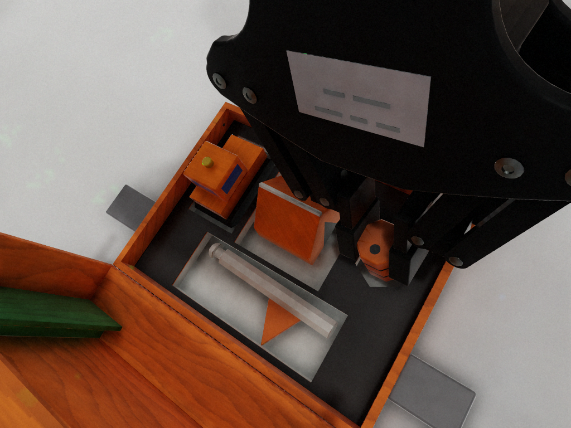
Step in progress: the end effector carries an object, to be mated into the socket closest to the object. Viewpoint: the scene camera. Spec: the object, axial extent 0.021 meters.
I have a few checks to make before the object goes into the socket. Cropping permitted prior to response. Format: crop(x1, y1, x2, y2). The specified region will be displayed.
crop(320, 200, 450, 330)
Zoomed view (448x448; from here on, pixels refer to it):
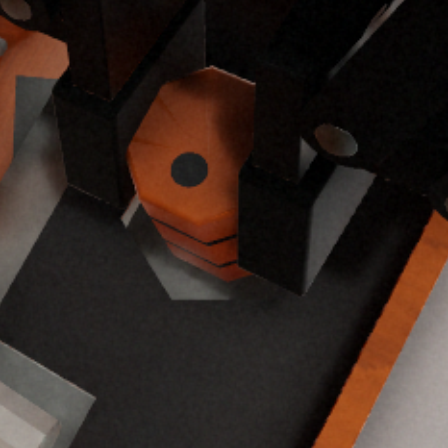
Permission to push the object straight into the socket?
Not yet. Swing the object's top 7° to the right and 5° toward the bottom of the picture, pivoting on its leading end. Shift the object 2 mm to the left. Then slide it straight in.
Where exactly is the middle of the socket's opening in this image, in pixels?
[216, 216]
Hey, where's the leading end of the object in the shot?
[233, 209]
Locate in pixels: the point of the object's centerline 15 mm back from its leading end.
[213, 163]
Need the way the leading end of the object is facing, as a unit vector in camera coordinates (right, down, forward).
[0.36, 0.41, 0.84]
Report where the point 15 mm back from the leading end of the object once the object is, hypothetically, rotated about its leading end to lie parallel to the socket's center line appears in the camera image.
[233, 173]
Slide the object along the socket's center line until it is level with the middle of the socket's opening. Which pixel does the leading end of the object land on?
[233, 213]
